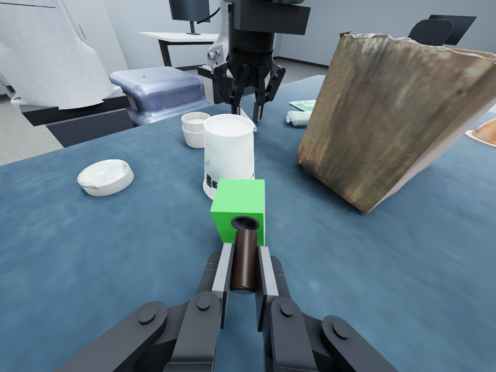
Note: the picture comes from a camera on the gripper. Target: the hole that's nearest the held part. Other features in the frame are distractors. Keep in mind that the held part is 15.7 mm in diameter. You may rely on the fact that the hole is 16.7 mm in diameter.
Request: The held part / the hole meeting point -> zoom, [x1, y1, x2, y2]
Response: [200, 190, 310, 300]
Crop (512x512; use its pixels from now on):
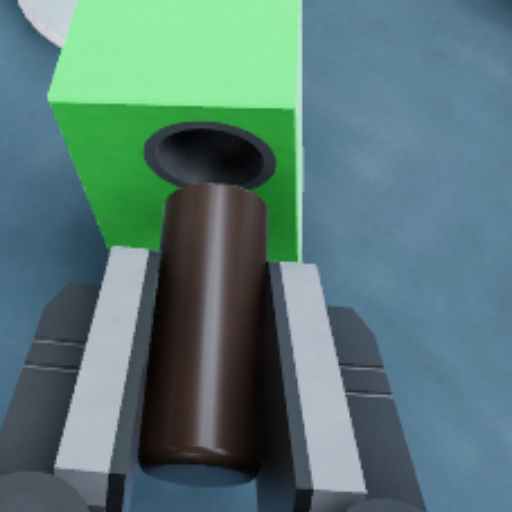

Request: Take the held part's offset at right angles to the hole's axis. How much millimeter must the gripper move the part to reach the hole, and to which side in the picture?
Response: 1.8 mm to the left

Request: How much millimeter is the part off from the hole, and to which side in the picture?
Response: 1.8 mm to the right

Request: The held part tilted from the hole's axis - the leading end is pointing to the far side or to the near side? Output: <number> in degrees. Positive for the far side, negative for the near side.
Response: -1

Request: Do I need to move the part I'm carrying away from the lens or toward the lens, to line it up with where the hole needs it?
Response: I need to move it toward the lens.

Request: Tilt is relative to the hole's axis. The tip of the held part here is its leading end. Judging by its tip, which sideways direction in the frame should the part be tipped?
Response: Right

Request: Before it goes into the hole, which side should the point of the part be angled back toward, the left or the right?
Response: It should be angled back toward the right.

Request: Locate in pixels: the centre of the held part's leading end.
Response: (216, 208)

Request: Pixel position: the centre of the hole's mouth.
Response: (209, 159)

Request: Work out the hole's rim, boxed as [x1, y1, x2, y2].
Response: [155, 128, 263, 188]

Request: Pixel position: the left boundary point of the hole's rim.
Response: (155, 153)

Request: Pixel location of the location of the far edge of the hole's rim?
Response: (206, 187)

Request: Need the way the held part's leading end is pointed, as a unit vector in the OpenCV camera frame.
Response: [0.06, -0.72, 0.69]

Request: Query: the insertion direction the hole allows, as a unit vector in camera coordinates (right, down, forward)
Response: [0.09, -0.70, 0.70]

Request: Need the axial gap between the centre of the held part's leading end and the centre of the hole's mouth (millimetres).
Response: 6.9 mm

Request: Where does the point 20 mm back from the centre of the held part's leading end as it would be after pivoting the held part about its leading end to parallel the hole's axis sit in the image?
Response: (201, 347)

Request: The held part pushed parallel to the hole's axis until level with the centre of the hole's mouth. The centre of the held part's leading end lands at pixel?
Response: (220, 167)
